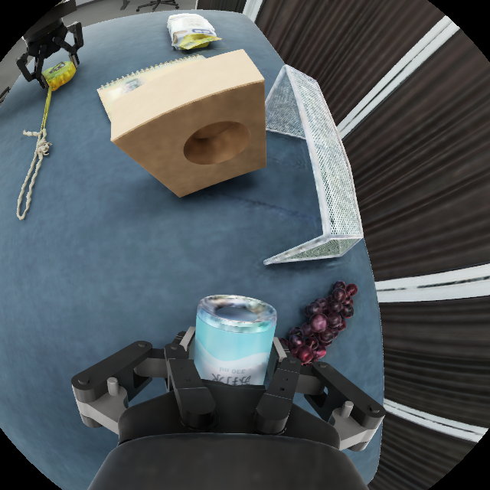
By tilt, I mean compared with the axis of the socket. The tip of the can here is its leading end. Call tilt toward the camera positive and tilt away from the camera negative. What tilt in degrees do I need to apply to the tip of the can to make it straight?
-12°
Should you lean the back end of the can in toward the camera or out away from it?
toward
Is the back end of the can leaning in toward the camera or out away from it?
away
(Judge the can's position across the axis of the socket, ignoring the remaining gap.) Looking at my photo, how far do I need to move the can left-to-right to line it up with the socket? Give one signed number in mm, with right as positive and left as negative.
+21.4 mm
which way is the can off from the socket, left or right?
left
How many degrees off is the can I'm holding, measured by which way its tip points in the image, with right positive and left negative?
25°
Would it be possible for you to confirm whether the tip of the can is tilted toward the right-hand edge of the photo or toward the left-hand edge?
It is tilted toward the right-hand edge.
